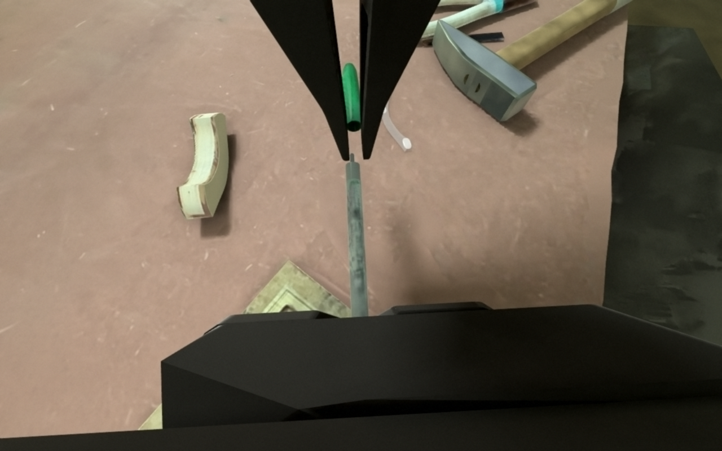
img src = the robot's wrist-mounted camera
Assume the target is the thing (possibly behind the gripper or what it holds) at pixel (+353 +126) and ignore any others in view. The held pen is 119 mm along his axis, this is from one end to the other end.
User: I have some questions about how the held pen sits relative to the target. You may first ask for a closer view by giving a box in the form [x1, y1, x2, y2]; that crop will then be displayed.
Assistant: [270, 90, 400, 220]
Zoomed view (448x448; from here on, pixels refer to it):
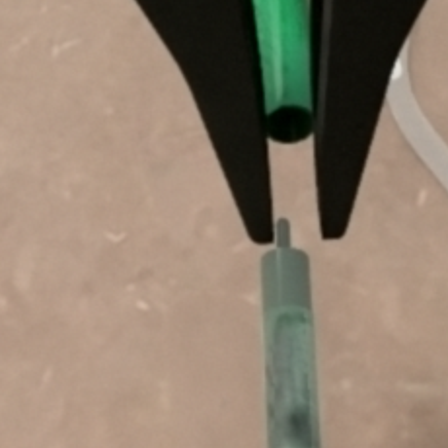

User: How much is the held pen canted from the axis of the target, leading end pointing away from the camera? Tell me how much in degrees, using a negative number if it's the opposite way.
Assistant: -4

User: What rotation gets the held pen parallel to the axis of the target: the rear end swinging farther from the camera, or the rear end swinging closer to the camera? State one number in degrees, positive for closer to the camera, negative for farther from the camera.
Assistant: 4

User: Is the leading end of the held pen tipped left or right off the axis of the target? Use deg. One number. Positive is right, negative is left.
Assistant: 1

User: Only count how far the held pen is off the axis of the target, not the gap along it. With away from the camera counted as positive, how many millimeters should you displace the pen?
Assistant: 0.8 mm

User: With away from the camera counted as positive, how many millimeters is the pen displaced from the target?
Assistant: -0.8 mm

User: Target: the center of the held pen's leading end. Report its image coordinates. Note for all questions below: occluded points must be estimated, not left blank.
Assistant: (282, 218)

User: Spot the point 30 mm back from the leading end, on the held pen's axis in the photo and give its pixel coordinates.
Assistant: (291, 405)

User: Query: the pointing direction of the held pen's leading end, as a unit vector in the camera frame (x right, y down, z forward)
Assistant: [-0.05, -0.95, 0.32]

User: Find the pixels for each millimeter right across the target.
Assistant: 6.4

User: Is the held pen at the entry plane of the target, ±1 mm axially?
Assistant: No

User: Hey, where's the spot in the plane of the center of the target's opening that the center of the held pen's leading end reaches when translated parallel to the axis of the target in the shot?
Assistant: (275, 122)

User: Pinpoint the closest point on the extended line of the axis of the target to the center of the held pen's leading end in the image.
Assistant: (296, 220)
